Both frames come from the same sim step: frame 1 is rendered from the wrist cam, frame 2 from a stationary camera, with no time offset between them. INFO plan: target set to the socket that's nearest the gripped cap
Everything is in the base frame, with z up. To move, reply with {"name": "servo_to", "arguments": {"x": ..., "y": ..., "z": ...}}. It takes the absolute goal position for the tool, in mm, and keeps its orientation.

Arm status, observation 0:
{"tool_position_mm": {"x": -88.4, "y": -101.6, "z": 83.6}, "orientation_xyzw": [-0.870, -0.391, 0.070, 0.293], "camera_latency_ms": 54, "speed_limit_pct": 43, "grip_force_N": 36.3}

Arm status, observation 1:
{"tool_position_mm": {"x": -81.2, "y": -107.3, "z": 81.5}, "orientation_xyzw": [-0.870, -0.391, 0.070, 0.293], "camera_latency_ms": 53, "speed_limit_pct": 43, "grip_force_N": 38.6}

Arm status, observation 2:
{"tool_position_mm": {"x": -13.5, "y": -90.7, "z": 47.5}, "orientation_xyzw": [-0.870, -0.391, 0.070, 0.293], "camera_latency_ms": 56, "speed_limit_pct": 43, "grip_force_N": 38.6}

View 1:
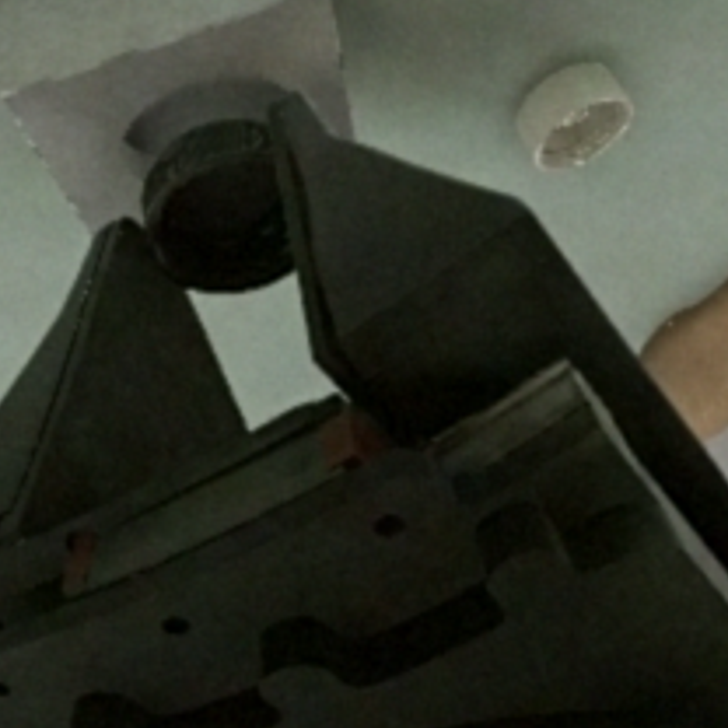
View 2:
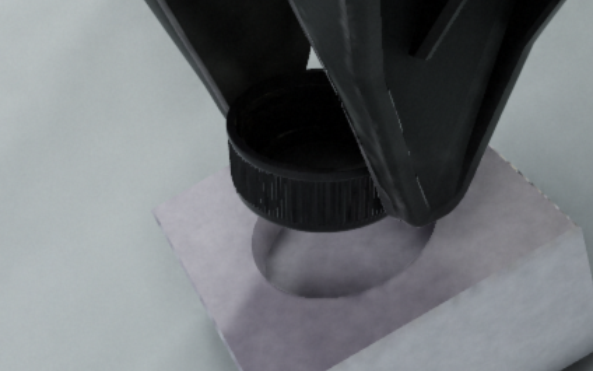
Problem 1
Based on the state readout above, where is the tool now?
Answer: {"x": -13.5, "y": -90.7, "z": 47.5}

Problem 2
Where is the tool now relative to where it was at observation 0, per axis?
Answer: {"x": 74.9, "y": 10.9, "z": -36.1}
